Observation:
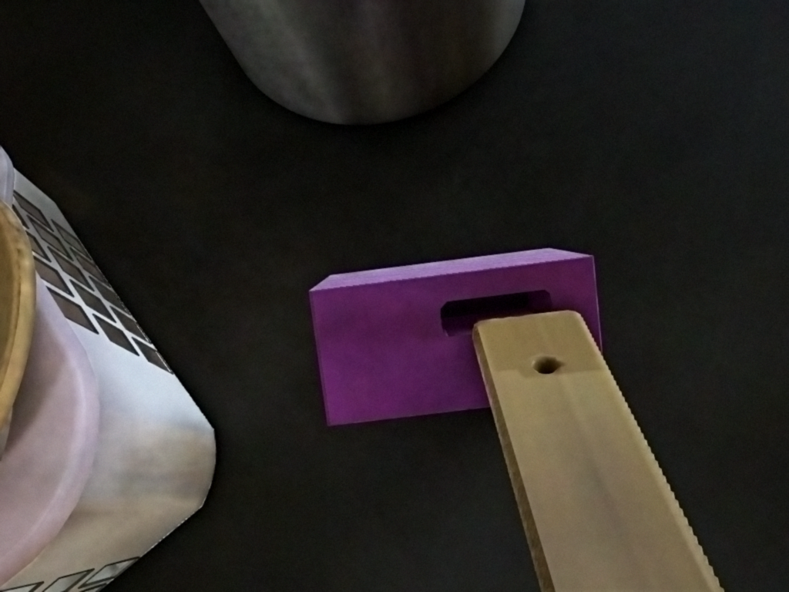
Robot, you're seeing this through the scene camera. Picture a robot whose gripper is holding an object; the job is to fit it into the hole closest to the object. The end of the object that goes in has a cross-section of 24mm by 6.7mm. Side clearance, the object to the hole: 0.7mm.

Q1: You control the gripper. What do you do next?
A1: Tilt the object's rear end 23° toward the top of the picture, pivoting on its leading end. Move the object 5.8 mm left and 1.8 mm toward the top of the picture. Then push it straight in.

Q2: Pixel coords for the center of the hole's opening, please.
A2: [496, 313]

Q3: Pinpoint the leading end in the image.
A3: [525, 323]

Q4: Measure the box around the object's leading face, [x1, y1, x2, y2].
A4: [473, 307, 577, 339]

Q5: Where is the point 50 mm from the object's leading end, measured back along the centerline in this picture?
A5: [587, 497]

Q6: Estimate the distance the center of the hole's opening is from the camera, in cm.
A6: 14.9 cm

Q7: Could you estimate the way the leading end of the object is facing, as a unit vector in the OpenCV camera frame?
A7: [-0.02, -0.50, 0.87]

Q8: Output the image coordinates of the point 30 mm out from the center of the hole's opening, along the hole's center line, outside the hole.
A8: [520, 336]

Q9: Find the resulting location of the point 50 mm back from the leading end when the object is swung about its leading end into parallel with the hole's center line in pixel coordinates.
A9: [589, 377]

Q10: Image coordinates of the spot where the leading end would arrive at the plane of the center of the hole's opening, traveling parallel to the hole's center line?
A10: [522, 321]
